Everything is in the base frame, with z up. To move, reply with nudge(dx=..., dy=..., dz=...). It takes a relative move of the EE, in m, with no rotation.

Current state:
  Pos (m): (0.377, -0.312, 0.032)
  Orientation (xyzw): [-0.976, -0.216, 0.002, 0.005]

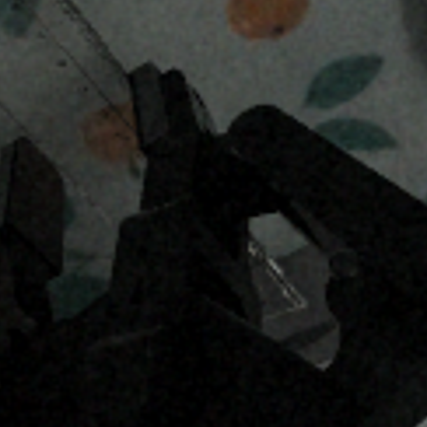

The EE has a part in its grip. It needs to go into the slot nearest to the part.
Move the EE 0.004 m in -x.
nudge(dx=-0.004, dy=0.000, dz=0.000)
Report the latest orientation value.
[-0.976, -0.216, 0.002, 0.005]
